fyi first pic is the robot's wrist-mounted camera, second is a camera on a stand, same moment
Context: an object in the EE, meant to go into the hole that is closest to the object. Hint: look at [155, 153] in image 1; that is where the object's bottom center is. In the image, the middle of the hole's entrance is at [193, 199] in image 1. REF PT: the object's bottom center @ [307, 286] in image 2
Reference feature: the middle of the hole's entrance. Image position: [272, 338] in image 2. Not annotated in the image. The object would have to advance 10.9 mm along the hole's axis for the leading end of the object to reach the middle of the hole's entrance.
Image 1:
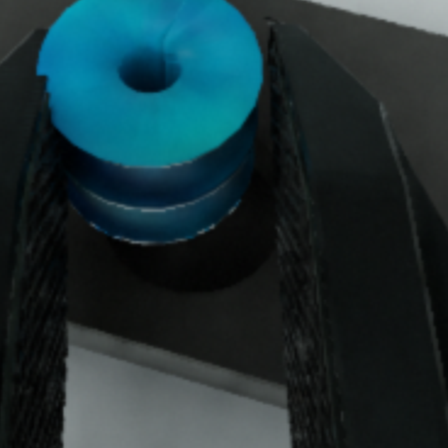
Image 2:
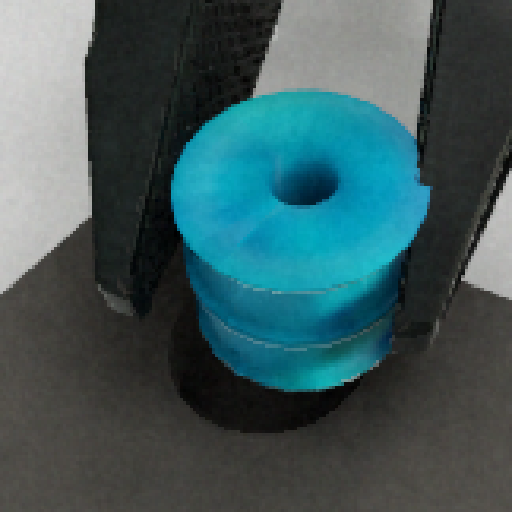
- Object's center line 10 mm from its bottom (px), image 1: [152, 102]
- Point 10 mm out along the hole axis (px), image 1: [194, 169]
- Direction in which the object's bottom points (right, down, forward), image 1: [0.00, 0.57, 0.82]
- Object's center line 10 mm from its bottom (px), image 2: [305, 224]
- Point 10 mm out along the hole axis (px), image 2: [270, 275]
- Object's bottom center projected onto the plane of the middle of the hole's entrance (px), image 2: [306, 356]
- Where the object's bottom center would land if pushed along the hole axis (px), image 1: [158, 187]

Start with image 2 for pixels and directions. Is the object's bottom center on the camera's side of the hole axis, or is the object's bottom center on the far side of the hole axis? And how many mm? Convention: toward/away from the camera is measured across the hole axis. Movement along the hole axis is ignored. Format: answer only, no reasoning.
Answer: 2.4 mm to the camera's side

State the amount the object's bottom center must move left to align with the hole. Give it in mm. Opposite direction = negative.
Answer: 3.5

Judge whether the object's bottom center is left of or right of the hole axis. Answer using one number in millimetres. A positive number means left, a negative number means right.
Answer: -3.5

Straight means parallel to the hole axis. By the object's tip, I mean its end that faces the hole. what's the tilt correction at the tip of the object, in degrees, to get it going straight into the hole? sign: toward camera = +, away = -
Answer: +8.1°

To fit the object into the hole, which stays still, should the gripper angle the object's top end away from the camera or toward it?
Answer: Angle the top end 8.1 degrees away from the camera.

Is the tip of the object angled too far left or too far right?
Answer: Too far right

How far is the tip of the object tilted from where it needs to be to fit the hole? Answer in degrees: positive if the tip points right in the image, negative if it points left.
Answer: +1.8°

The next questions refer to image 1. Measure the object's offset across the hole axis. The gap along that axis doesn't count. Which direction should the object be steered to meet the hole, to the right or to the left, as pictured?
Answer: It should be steered to the right.

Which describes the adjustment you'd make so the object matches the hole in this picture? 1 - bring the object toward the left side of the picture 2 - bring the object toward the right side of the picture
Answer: 2
